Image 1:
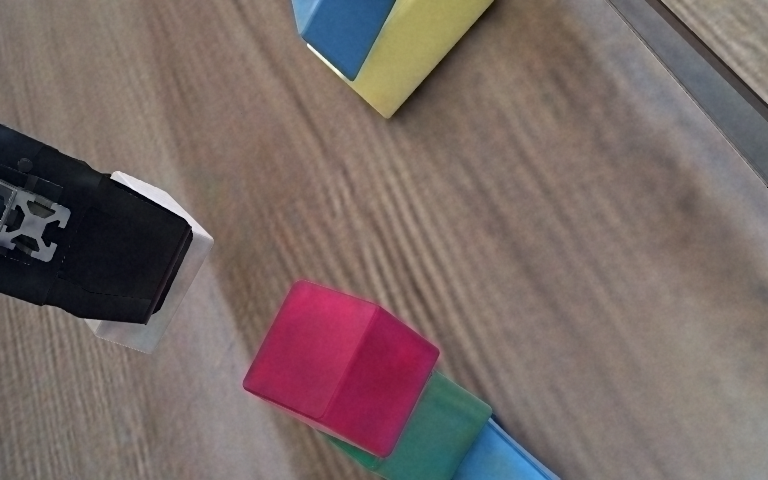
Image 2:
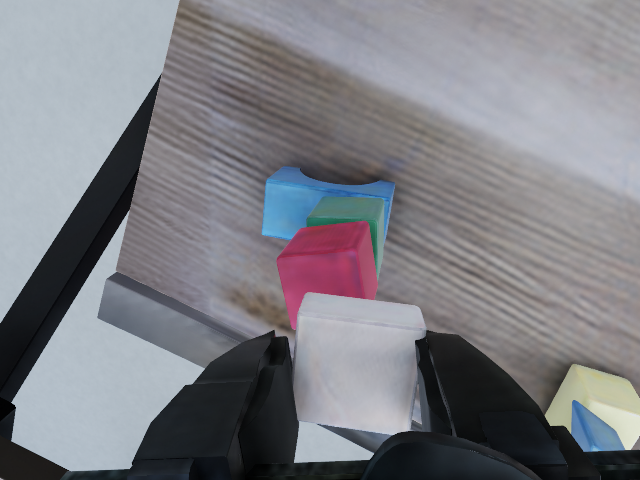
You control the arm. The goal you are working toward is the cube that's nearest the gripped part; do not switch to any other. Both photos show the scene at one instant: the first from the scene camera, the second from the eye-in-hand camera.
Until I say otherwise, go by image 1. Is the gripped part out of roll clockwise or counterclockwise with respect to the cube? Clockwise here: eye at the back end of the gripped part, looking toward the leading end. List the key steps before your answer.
Across its leading end, its midline runs from (130, 326) to (191, 215)
Matched to the cube, that would run from (137, 331) to (184, 210)
So it's rolled about 15° clockwise
Final answer: clockwise
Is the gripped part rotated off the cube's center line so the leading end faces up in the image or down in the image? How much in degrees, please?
up, 8 degrees
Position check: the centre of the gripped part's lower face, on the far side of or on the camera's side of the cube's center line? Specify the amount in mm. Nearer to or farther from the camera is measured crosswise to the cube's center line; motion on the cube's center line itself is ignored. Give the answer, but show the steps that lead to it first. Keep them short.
Image 1: leading end at (161, 271), cube at (305, 346)
Image 2: leading end at (355, 347), cube at (321, 292)
Let g be the gap along the axis, d the offset away from image 1's camera, and s the offset downward in image 1
s ≈ 2.0 mm
In image 1 it looks 36.7 mm out along the axis: 0.71 g + 0.71 d = 36.7
In image 2 it looks 9.5 mm out along the axis: 0.52 g - 0.39 d - 0.76 s = 9.5
Solving: g = 34.3 mm, d = 17.4 mm
Final answer: far side, 17.4 mm
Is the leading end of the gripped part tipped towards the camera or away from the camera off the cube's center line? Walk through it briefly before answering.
If it were straight, the gripped part would be seen about 53° from end-on
It's seen about 61° from end-on
Its back end leans 61 - 53 = 8° away from the camera, so its leading end points towards the camera
Final answer: towards
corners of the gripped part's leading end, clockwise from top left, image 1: (167, 191), (217, 240), (154, 357), (109, 298)
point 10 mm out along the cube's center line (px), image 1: (279, 330)
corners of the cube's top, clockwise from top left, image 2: (273, 256), (356, 249), (369, 328), (290, 331)
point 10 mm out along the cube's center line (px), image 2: (315, 306)
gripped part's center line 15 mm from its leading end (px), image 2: (354, 376)
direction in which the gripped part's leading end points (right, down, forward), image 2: [0.10, -0.22, 0.97]
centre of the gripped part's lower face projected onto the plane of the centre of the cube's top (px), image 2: (371, 289)
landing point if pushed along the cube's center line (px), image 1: (258, 327)
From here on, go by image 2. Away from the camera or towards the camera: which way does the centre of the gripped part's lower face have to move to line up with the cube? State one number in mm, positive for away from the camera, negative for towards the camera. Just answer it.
8.3
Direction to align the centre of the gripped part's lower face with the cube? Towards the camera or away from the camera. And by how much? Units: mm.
away, 8.3 mm
